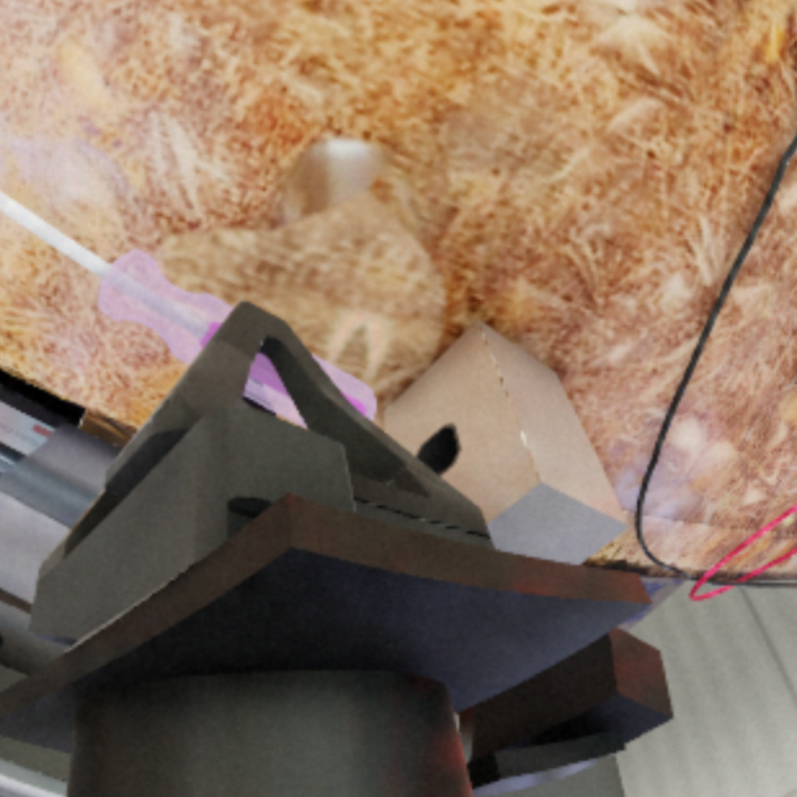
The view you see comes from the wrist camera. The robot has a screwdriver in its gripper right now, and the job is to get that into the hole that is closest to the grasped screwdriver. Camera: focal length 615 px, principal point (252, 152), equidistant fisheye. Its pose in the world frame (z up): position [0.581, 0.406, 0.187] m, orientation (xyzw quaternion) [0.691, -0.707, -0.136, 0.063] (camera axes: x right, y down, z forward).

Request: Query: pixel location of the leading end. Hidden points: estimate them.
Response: (362, 419)
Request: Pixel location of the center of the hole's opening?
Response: (436, 454)
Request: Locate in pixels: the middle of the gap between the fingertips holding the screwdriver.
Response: (246, 338)
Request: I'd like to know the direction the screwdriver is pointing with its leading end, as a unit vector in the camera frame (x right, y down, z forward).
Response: [0.83, 0.55, 0.11]
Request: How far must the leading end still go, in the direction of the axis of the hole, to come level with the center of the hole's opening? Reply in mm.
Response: 36.7 mm
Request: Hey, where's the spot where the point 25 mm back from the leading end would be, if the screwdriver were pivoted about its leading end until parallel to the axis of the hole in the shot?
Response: (290, 377)
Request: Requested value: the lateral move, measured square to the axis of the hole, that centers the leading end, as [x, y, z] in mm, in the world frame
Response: [-4.5, 3.4, -11.8]
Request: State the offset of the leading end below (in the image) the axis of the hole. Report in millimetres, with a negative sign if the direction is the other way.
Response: 1.5
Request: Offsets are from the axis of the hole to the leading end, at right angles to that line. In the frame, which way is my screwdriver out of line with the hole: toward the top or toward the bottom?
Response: bottom
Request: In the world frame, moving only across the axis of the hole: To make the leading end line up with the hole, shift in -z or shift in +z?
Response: -z
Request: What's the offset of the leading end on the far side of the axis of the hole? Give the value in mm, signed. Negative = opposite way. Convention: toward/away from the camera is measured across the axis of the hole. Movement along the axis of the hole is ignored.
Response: -13.0
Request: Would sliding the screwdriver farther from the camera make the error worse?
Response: No
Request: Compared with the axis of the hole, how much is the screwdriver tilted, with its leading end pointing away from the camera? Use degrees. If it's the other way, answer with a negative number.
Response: 1
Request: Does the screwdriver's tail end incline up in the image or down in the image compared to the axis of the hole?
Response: Down
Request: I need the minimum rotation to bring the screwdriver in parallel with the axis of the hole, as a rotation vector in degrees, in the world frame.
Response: [-2, 1, -1]
